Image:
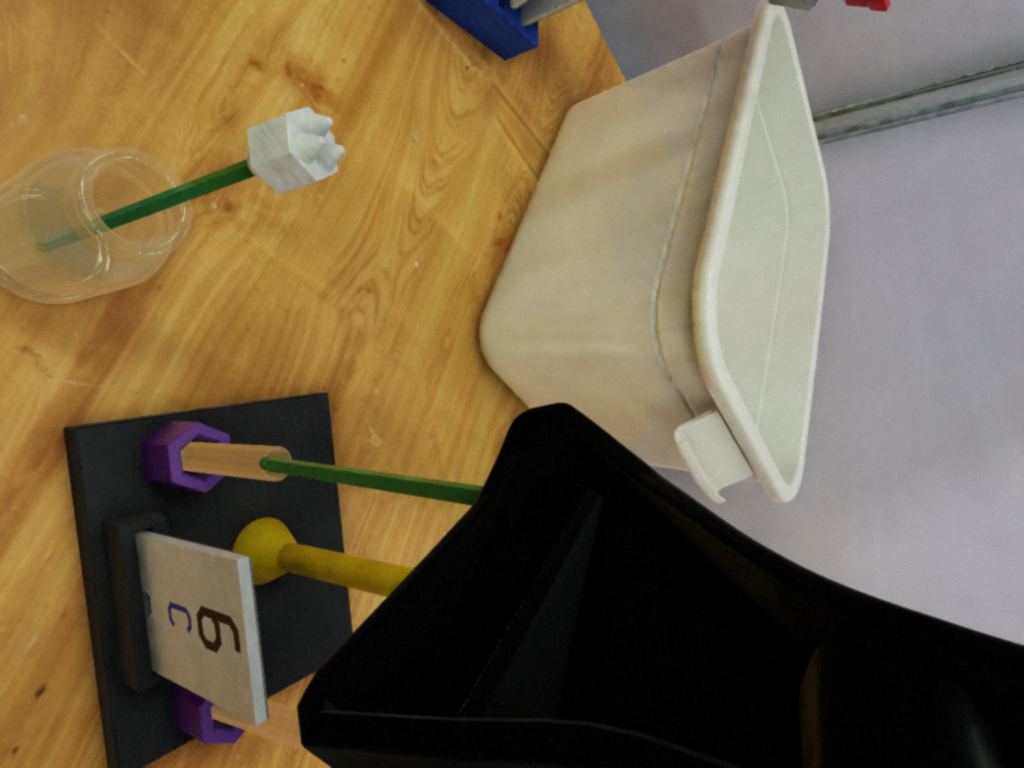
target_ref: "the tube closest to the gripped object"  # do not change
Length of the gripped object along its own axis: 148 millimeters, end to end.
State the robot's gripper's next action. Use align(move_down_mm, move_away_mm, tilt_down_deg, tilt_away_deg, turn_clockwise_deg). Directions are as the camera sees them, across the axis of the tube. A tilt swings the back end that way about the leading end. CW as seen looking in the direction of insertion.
align(-0.1, 10.0, -2, 3, 0)
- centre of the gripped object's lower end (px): [263, 462]
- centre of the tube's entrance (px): [277, 463]
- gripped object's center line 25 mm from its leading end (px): [303, 469]
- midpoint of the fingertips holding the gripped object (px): [611, 457]
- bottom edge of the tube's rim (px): [274, 478]
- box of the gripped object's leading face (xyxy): [257, 456, 268, 469]
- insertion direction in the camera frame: [-0.80, 0.03, 0.60]
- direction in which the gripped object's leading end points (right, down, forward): [-0.76, 0.00, 0.65]
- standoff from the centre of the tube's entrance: 7.0 mm
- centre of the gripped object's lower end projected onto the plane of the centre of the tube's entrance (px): [251, 461]
